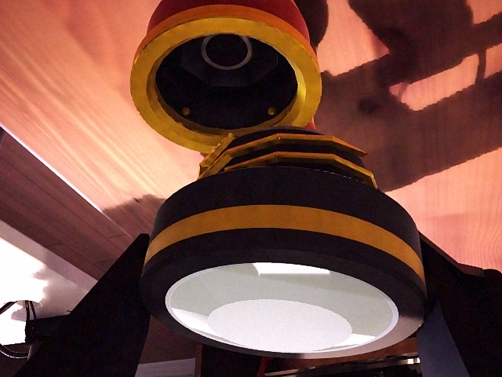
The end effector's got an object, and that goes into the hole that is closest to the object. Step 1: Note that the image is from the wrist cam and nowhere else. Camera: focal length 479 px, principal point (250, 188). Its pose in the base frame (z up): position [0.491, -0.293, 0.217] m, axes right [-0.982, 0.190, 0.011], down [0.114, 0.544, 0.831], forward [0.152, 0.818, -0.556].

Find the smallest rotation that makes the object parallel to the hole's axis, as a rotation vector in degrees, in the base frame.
[-3, -5, 0]
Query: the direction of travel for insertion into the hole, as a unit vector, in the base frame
[0.00, 0.00, -1.00]
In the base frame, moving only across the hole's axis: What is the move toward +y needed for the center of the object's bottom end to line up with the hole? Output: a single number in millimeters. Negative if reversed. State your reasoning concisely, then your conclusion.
Move to the right ≈ -15.0 mm, along [-0.98, 0.17, 0.00]
Move further from the camera ≈ 11.5 mm, along [0.17, 0.98, 0.00]
y: -15.0 × 0.17 + 11.5 × 0.98 = 8.7 mm
Answer: 8.7
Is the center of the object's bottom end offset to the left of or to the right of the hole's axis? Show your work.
Leading end at (287, 166), hole at (226, 97)
Gap along the axis ≈ 33.2 mm
Pushed straight in, it lands at (280, 65)
Its miss has a component of 54.6 px to the right
Scale that way ≈ 3.64 px/mm
Offset = 54.6 / 3.64 = 15.0 mm
Answer: right
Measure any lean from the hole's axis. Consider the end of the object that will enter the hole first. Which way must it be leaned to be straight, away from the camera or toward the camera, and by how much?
Toward the camera, 2°
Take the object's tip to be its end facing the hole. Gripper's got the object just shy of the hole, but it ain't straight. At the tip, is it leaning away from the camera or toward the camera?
Away
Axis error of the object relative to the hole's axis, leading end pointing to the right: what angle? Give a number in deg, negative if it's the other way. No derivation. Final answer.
6
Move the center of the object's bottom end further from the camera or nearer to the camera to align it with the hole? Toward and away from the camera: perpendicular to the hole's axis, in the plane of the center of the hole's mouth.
further
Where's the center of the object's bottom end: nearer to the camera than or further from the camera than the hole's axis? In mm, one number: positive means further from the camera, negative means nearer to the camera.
-11.5
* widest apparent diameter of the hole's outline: 155 px
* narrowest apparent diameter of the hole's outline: 111 px
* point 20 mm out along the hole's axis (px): (225, 153)
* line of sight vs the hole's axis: 46°
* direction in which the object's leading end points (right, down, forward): [0.09, -0.81, 0.58]
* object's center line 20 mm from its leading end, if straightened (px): (292, 246)
